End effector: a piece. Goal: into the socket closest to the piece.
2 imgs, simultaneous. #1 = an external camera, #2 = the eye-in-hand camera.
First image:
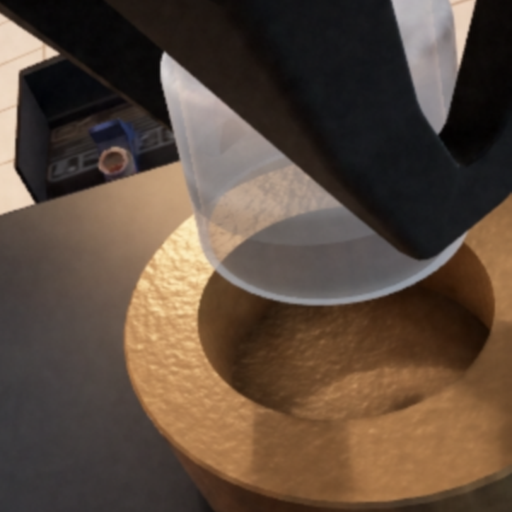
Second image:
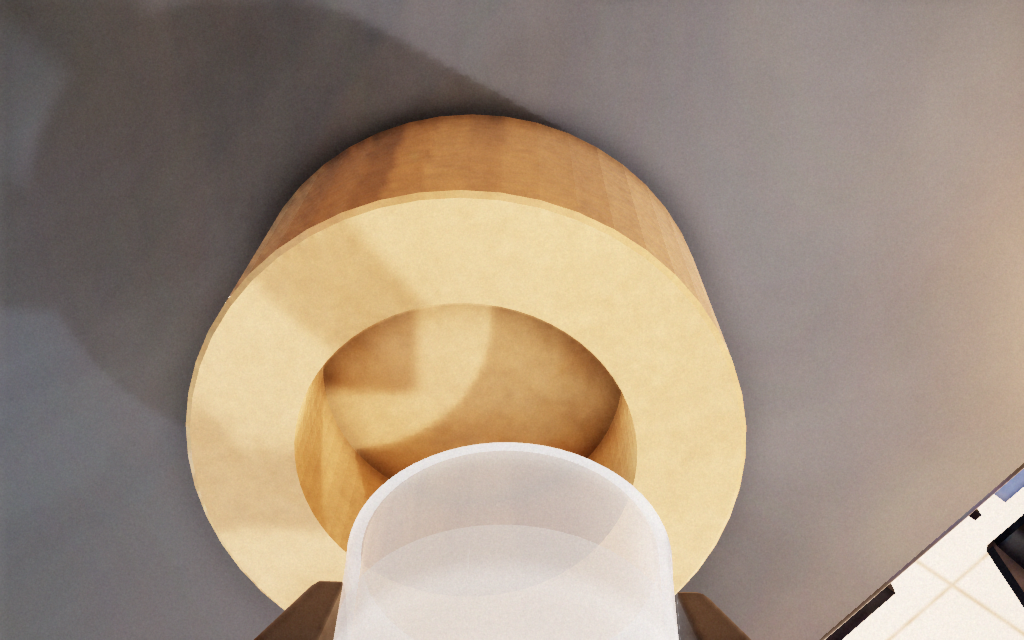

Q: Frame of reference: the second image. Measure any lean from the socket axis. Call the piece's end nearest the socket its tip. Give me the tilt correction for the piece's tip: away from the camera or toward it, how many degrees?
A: Away from the camera, 8°
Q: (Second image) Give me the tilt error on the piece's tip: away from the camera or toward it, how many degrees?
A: Toward the camera, 8°
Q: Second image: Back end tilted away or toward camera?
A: away
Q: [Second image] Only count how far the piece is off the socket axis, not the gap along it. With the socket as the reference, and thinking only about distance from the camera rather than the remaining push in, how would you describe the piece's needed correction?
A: Closer to the camera
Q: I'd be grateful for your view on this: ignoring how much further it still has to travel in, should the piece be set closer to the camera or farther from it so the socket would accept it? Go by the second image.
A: closer
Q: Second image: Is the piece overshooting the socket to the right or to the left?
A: right
